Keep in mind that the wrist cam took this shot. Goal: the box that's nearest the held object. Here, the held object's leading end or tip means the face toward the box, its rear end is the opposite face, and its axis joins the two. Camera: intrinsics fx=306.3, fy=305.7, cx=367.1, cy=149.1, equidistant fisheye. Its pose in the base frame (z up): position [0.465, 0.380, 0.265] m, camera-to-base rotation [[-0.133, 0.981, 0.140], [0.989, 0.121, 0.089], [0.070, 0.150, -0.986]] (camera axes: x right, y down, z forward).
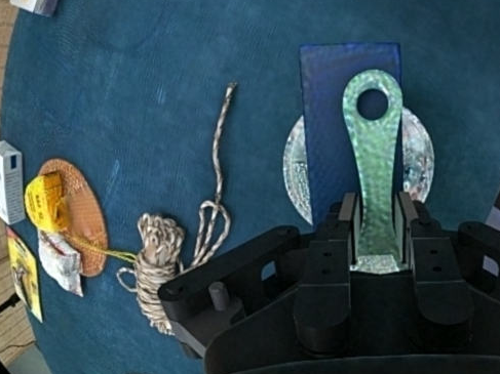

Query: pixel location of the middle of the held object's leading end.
(376, 224)
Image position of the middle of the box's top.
(356, 189)
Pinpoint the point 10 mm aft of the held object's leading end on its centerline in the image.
(378, 231)
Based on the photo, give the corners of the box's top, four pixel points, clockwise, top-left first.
(297, 44), (400, 40), (405, 302), (321, 308)
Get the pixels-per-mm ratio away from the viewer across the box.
1.8
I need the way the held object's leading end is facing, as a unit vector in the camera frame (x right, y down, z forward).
[-0.04, -0.13, 0.99]
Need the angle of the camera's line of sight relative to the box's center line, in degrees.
16
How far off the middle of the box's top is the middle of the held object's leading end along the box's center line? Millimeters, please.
4.1 mm
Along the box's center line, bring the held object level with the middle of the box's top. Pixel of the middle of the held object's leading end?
(376, 221)
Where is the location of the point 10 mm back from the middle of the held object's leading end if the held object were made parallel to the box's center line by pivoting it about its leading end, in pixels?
(378, 231)
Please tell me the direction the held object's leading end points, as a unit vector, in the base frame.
[0.02, 0.03, -1.00]
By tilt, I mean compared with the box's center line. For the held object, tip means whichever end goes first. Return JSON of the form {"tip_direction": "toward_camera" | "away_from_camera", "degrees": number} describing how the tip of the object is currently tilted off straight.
{"tip_direction": "away_from_camera", "degrees": 2}
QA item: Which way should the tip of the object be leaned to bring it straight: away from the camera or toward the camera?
The tip should be leaned 2° toward the camera.
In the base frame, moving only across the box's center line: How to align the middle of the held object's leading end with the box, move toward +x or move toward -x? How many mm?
17.3 mm -x
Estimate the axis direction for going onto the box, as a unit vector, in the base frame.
[0.00, 0.00, -1.00]
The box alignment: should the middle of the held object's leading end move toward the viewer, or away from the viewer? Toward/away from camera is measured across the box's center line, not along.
toward
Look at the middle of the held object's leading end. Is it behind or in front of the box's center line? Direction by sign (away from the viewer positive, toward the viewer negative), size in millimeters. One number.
20.6
